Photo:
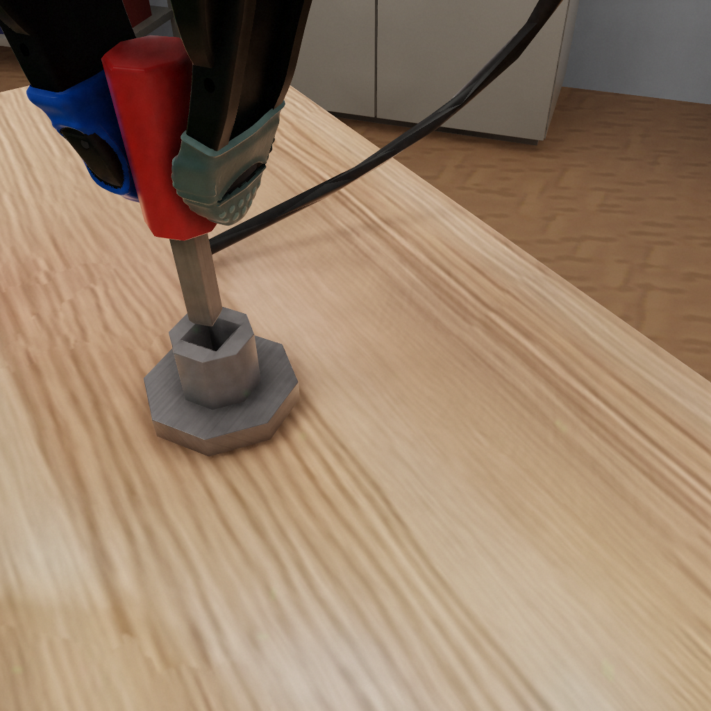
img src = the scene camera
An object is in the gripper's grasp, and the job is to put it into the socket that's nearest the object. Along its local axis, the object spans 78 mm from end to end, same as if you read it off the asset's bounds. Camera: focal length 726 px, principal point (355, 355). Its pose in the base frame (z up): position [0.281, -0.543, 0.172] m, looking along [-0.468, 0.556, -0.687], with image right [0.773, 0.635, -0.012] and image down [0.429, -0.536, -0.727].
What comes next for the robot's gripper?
Turn the object 10.3 degrees clockwise, as seen from its rear end. Then guide it straight in.
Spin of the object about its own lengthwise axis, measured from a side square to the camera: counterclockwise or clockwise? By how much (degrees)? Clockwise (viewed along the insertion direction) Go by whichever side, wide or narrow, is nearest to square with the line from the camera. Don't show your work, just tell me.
Clockwise, 31.3 degrees
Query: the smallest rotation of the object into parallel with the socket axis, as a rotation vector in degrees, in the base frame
[-1, 0, 0]
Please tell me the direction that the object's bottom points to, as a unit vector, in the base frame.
[0.01, 0.01, -1.00]
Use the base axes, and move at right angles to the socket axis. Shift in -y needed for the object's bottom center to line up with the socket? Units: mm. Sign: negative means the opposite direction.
-0.3
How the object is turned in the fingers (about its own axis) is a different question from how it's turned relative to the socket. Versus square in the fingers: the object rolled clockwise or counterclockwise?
Counterclockwise
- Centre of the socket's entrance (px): (211, 332)
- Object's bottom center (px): (207, 319)
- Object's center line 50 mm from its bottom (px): (173, 165)
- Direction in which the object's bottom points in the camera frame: [0.03, 0.72, 0.69]
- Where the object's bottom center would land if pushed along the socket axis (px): (209, 332)
